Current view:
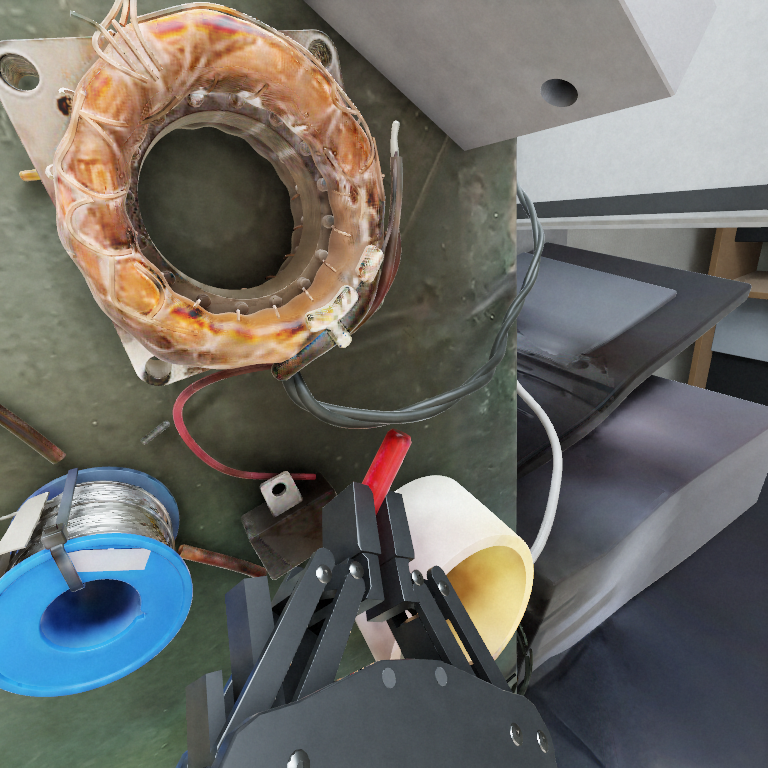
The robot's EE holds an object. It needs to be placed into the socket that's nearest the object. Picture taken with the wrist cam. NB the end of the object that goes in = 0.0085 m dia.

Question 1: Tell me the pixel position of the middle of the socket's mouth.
(558, 93)
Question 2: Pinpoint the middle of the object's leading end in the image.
(401, 432)
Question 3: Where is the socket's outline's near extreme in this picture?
(564, 80)
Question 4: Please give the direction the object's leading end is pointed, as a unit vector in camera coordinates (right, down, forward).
[0.43, -0.90, -0.07]
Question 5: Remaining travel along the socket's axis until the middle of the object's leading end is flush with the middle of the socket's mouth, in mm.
108.8 mm
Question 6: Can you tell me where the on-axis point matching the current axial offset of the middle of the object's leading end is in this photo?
(402, 435)
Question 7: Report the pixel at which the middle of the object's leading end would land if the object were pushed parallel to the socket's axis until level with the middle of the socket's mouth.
(553, 100)
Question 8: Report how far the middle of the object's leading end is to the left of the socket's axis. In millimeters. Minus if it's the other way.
0.5
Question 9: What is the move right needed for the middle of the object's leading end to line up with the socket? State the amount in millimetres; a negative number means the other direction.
0.5
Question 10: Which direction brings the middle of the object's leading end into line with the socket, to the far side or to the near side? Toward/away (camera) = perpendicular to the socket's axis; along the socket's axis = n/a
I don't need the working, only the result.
near side
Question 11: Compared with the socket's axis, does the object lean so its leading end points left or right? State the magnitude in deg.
1° right
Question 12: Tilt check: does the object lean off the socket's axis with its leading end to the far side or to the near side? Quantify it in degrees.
0°
